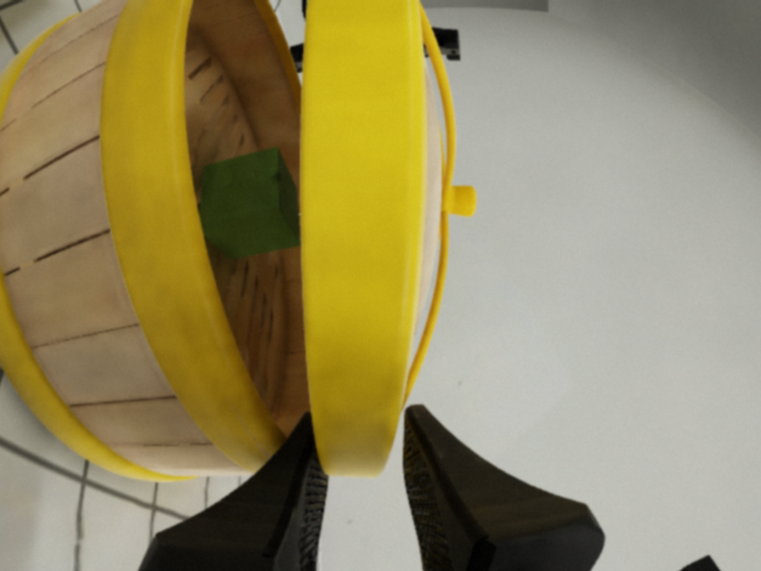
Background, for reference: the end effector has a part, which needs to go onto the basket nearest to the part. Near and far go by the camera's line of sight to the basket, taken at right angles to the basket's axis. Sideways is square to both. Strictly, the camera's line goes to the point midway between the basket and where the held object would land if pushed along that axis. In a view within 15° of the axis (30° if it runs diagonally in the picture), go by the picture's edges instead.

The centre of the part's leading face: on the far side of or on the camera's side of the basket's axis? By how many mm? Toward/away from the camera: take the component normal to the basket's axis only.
Hard to tell from this view: somewhere between 13.0 mm to the camera's side and 0.0 mm. A closer look or another angle would help.
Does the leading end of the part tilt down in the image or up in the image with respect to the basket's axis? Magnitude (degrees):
up, 10°
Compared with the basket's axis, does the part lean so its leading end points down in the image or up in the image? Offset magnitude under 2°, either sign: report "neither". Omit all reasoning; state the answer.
up
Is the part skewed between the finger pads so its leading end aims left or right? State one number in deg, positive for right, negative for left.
-83
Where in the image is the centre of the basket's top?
(302, 204)
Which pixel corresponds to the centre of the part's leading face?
(347, 194)
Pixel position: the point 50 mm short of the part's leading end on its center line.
(467, 201)
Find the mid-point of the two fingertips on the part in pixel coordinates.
(361, 432)
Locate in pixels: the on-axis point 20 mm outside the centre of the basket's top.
(349, 196)
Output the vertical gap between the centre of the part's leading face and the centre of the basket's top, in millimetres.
19.7 mm
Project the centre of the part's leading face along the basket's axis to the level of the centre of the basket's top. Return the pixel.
(301, 202)
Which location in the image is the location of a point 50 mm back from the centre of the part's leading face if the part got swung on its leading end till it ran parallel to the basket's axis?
(465, 180)
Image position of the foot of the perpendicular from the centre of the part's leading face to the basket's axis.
(348, 196)
